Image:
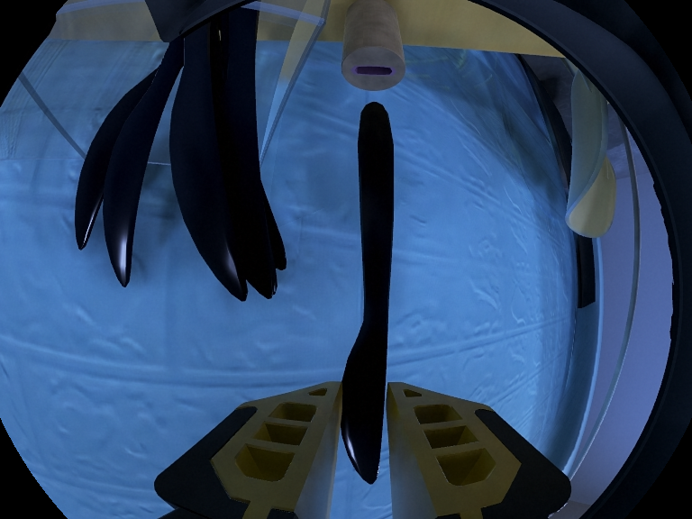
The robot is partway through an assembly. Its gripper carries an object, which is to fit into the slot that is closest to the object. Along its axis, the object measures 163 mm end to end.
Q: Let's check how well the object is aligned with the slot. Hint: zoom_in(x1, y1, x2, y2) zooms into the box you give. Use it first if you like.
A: zoom_in(270, 30, 450, 210)
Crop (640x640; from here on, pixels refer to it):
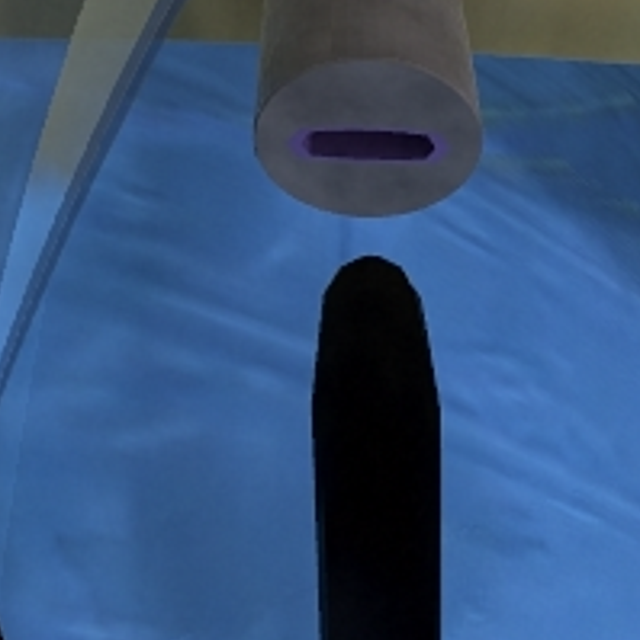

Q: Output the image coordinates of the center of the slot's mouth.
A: [368, 144]

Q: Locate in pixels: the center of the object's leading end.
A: [372, 262]

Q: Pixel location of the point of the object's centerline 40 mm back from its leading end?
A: [371, 575]

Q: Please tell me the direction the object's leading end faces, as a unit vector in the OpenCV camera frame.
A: [0.04, -1.00, 0.06]

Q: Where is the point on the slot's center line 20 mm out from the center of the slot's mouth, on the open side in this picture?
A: [371, 258]

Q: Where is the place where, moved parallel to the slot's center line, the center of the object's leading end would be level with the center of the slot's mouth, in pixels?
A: [369, 175]

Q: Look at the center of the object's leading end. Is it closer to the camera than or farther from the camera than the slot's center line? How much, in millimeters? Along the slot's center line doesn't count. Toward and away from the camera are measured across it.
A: farther, 5.5 mm

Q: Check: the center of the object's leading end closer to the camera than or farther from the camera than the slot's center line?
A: farther

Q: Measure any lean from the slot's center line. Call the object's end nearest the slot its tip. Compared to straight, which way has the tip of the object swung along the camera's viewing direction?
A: Toward the camera

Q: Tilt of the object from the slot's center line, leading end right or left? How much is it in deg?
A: right, 1°
